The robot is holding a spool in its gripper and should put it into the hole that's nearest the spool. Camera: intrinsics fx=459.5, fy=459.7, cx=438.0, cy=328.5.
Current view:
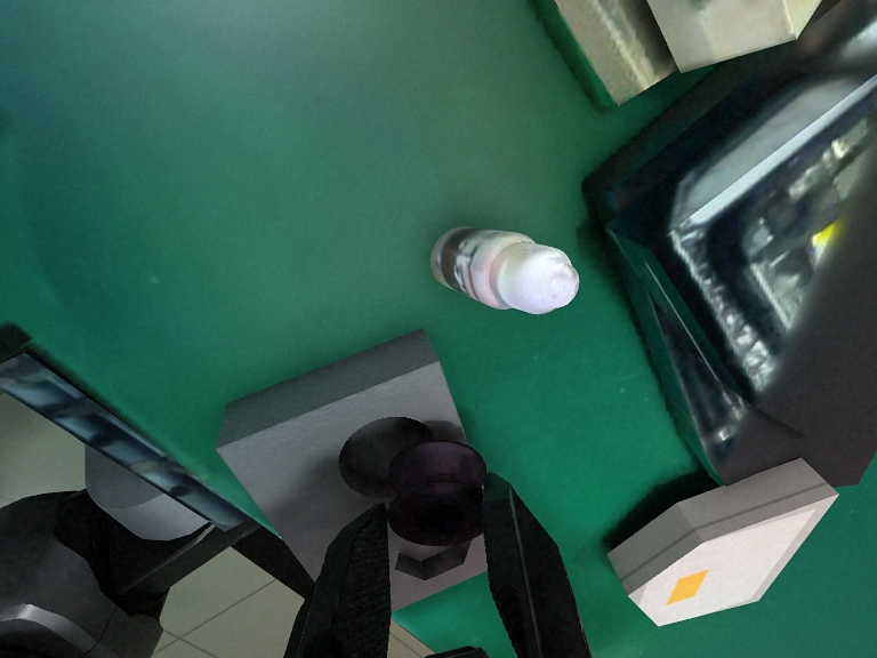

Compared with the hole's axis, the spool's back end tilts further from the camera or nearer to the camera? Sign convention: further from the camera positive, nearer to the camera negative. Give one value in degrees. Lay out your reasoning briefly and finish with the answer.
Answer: Leading end at [437, 472]
10 mm back along its center line: [439, 499]
If it were straight, that would be at [445, 495]
The difference has a component of 3.0 px further from the camera
At about 2.21 px/mm, that's 3.0 / 2.21 = 1.4 mm
Its back end leans asin(1.4 / 10) = 8° that way, so its leading end points nearer to the camera
Answer: 8
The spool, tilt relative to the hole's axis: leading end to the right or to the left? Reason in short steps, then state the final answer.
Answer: Leading end at [437, 472]
10 mm back along its center line: [439, 499]
If it were straight, that would be at [445, 495]
The difference has a component of 7.0 px to the left
At about 3.18 px/mm, that's 7.0 / 3.18 = 2.2 mm
Its back end leans asin(2.2 / 10) = 13° that way, so its leading end points to the right
Answer: right
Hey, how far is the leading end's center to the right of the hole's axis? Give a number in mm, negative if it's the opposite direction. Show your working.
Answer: Leading end at [437, 472], hole at [390, 459]
Gap along the axis ≈ 14.4 mm
Pushed straight in, it lands at [427, 444]
Its miss has a component of 40.1 px to the right
Scale that way ≈ 2.81 px/mm
Offset = 40.1 / 2.81 = 14.3 mm
Answer: 14.3
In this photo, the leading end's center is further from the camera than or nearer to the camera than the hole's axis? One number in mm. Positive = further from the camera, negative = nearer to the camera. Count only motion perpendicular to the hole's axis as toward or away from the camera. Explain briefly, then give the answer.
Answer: Leading end at [437, 472], hole at [390, 459]
Gap along the axis ≈ 14.4 mm
Pushed straight in, it lands at [427, 444]
Its miss has a component of 2.3 px nearer to the camera
Scale that way ≈ 2.1 px/mm
Offset = 2.3 / 2.1 = 1.1 mm
Answer: -1.1
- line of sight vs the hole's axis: 43°
